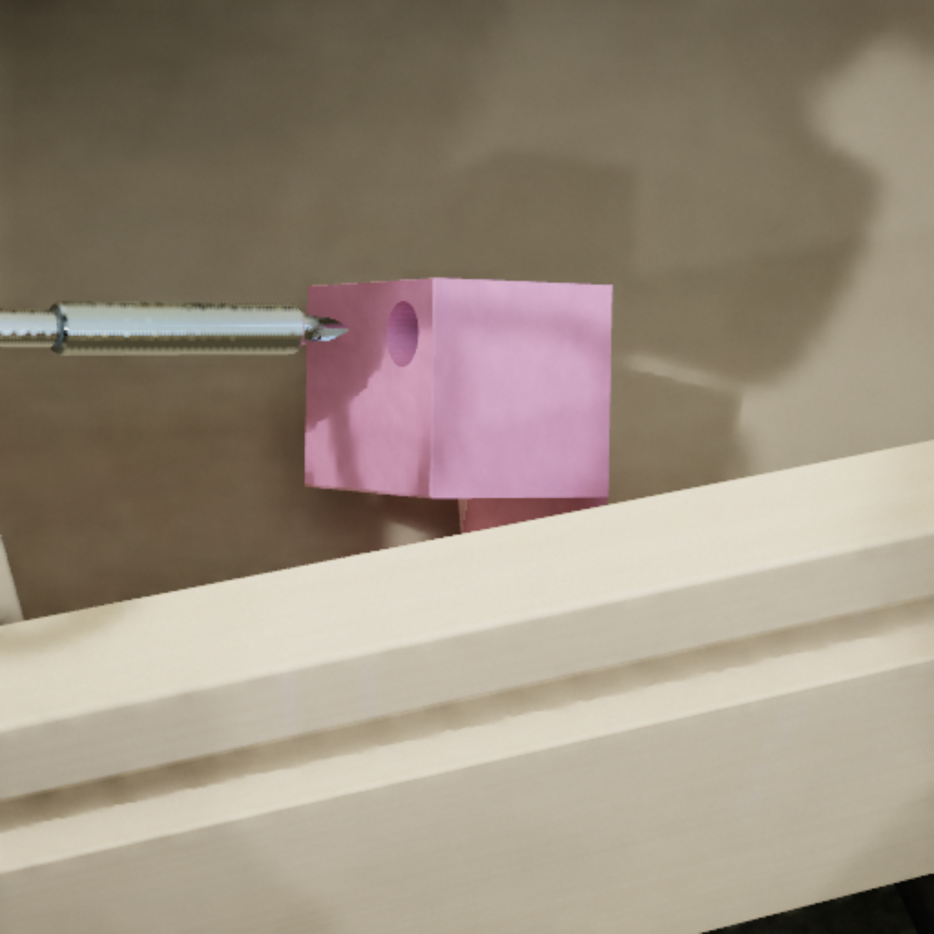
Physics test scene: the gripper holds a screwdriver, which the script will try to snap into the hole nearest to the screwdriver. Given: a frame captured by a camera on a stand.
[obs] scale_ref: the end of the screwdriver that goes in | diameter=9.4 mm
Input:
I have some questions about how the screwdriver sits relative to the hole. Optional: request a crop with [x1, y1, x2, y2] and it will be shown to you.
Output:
[180, 150, 520, 490]
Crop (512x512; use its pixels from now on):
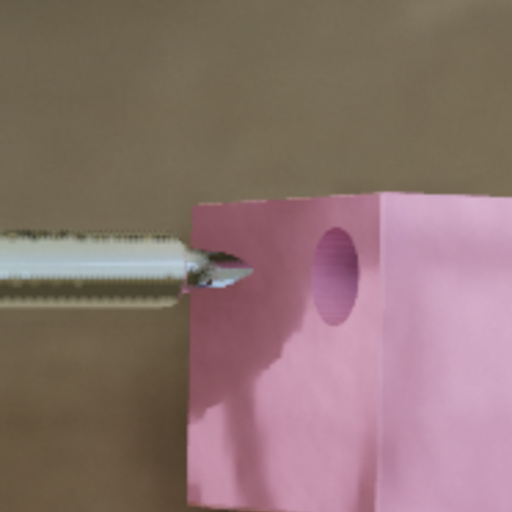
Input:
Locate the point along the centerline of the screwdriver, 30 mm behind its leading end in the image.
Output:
[30, 268]
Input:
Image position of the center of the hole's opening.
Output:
[335, 276]
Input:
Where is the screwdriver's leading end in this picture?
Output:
[251, 268]
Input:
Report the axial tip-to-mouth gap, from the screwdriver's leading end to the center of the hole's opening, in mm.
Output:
13 mm
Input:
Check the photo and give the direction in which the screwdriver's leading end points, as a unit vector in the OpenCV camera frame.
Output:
[0.86, -0.03, 0.51]
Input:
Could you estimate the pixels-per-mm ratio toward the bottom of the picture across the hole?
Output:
7.9
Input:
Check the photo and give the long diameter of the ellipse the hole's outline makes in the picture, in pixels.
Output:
100 px
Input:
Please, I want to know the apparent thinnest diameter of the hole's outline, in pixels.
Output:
48 px
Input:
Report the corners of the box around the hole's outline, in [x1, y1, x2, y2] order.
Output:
[311, 227, 359, 326]
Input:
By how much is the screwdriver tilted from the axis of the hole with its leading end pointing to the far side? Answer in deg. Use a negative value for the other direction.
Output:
+1
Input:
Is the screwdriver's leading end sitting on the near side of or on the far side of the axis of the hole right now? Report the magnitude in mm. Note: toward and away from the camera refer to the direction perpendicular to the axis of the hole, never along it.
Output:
Near side, 3 mm
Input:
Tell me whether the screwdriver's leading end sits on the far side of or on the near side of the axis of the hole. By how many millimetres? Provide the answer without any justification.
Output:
Near side, 3 mm
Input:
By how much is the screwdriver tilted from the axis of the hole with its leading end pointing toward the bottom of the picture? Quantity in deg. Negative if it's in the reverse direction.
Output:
-1
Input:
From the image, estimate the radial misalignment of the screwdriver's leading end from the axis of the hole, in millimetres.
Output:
3 mm
